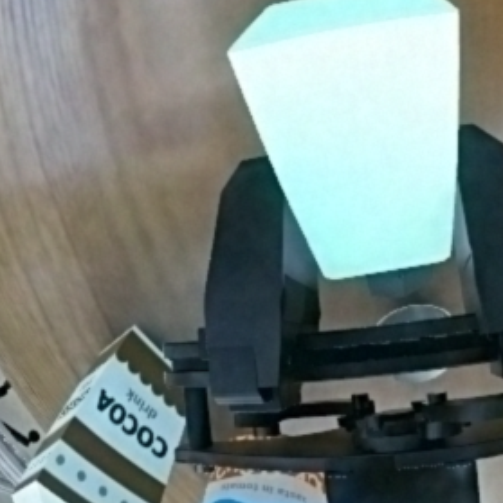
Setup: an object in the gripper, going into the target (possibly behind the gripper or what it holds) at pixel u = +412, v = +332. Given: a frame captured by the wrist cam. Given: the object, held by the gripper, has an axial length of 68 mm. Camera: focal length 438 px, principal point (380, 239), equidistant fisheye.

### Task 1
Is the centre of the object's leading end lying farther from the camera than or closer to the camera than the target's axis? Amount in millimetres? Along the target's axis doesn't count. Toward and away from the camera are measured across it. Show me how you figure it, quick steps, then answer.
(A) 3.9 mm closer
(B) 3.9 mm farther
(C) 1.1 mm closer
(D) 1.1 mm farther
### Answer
Leading end at (393, 266), target at (412, 332)
Gap along the axis ≈ 28.1 mm
Pushed straight in, it lands at (413, 341)
Its miss has a component of 8.6 px closer to the camera
Scale that way ≈ 2.22 px/mm
Offset = 8.6 / 2.22 = 3.9 mm
Final answer: A
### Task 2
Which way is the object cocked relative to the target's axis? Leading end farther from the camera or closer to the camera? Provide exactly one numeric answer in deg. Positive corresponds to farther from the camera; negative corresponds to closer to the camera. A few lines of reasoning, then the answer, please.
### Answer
If it were straight, the object would be seen about 56° from end-on
It's seen about 45° from end-on
Its back end leans 56 - 45 = 11° closer to the camera, so its leading end points farther from the camera
Final answer: 11
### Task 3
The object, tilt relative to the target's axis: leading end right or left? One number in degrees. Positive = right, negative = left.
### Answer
-4
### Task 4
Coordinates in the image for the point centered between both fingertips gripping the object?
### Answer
(371, 155)
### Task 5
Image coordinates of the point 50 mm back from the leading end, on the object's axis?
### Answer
(362, 89)
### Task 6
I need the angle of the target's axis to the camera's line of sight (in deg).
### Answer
47°
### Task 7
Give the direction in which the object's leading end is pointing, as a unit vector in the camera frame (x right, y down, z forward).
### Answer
[0.14, 0.74, 0.66]
